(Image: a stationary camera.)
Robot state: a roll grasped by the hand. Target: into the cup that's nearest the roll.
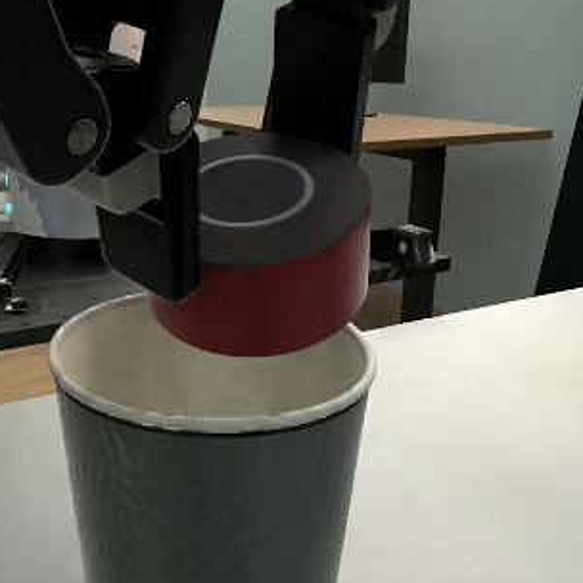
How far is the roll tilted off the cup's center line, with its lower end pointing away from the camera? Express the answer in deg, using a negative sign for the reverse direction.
22

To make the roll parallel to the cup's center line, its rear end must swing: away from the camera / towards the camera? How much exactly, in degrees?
away, 22°

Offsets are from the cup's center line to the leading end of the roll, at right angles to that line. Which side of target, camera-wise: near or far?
Near.

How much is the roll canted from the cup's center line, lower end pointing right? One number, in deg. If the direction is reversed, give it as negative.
5

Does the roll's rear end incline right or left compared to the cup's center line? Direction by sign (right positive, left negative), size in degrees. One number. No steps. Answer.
-5
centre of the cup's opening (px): (209, 341)
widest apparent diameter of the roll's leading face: 221 px
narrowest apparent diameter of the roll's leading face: 144 px
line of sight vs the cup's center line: 66°
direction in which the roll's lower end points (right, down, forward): [0.15, 0.81, 0.56]
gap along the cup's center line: 24.2 mm
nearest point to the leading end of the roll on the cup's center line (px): (210, 257)
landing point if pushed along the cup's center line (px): (252, 369)
